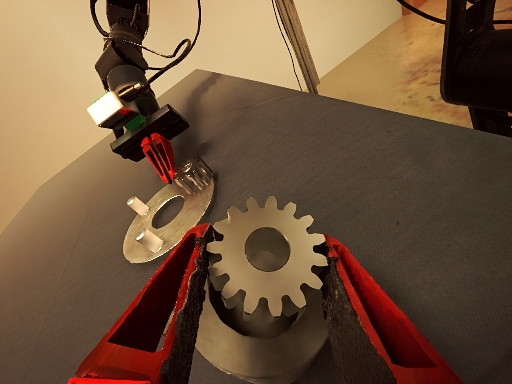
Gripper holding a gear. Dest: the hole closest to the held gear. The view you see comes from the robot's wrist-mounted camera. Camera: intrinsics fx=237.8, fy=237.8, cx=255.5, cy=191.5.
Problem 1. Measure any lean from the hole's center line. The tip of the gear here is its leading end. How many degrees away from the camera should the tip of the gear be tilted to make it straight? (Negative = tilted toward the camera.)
-6°
